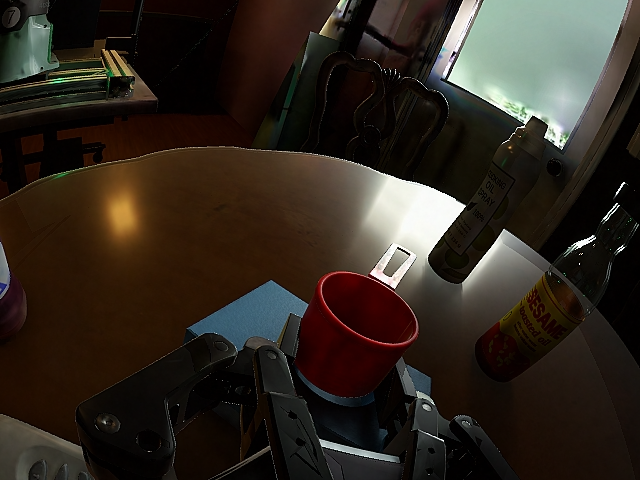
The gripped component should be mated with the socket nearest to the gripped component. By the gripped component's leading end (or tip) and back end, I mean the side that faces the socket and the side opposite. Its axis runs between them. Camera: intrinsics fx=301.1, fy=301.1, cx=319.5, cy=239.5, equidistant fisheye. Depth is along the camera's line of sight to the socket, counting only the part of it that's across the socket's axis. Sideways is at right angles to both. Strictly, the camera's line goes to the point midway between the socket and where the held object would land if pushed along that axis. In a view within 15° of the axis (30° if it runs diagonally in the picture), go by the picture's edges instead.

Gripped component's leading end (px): (337, 358)
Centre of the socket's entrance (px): (337, 366)
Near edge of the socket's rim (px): (317, 394)
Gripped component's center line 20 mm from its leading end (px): (354, 330)
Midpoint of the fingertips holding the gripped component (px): (340, 347)
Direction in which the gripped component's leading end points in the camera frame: [-0.37, 0.84, 0.40]
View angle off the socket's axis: 53°
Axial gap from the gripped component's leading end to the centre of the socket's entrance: 9.9 mm
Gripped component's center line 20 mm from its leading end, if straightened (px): (356, 329)
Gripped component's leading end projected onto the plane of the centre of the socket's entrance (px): (328, 370)
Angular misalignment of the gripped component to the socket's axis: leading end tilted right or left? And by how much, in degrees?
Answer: Right, 1°
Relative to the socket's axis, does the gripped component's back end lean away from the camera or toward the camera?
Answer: Toward
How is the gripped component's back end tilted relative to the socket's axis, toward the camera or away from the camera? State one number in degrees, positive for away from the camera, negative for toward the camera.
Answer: -6
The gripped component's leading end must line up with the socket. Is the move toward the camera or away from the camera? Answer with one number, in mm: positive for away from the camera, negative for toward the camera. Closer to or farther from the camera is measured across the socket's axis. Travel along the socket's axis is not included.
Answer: 7.5
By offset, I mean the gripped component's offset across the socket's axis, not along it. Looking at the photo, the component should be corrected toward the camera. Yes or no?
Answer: No
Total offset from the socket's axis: 8.0 mm
